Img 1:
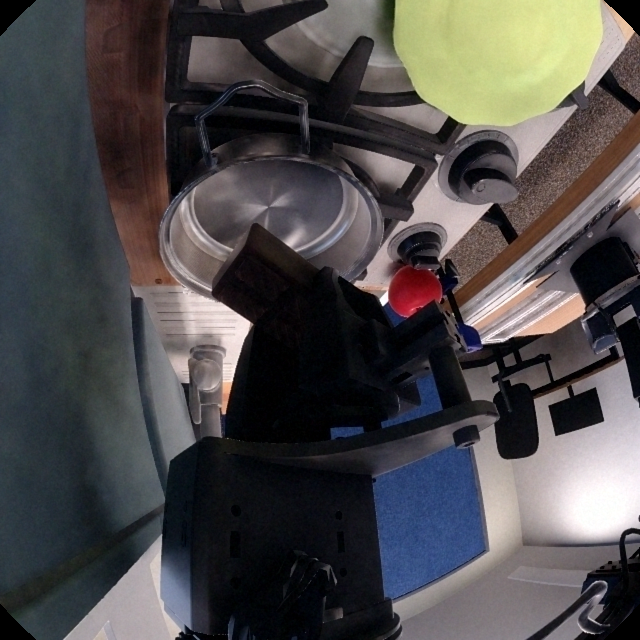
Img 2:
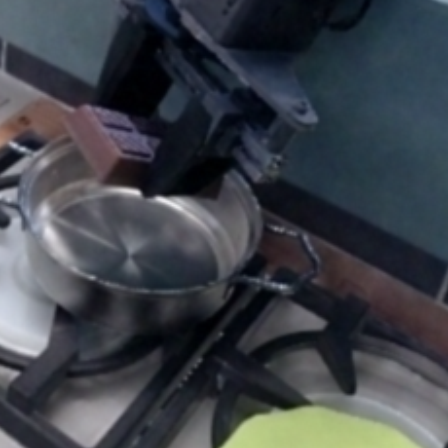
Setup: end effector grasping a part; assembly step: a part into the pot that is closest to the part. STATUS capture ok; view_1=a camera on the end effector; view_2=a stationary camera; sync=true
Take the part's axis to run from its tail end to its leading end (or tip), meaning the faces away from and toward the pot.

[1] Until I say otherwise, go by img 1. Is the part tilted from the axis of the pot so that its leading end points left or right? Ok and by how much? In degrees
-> 15 deg right
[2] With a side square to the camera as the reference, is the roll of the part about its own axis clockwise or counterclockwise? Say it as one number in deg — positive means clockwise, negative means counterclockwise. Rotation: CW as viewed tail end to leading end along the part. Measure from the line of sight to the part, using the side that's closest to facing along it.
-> 27
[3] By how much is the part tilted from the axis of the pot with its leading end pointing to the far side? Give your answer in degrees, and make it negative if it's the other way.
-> 24
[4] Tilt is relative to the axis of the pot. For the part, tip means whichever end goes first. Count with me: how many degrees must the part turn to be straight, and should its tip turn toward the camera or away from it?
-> 24 degrees, toward the camera.
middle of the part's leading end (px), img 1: x=303, y=304
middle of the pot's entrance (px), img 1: x=272, y=252
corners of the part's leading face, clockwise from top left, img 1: x=255, y=219, x=394, y=328, x=338, y=365, x=211, y=280
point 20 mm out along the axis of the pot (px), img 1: x=275, y=291
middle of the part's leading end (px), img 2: x=140, y=161
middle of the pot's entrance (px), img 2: x=139, y=200
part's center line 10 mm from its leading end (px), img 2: x=155, y=142
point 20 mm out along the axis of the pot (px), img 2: x=146, y=161
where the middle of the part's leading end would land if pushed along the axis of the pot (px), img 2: x=130, y=215
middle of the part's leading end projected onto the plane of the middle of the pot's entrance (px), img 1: x=295, y=250
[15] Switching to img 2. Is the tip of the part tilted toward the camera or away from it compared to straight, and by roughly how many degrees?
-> Toward the camera, 12°
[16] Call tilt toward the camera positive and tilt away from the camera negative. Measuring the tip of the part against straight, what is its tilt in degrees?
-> +12°
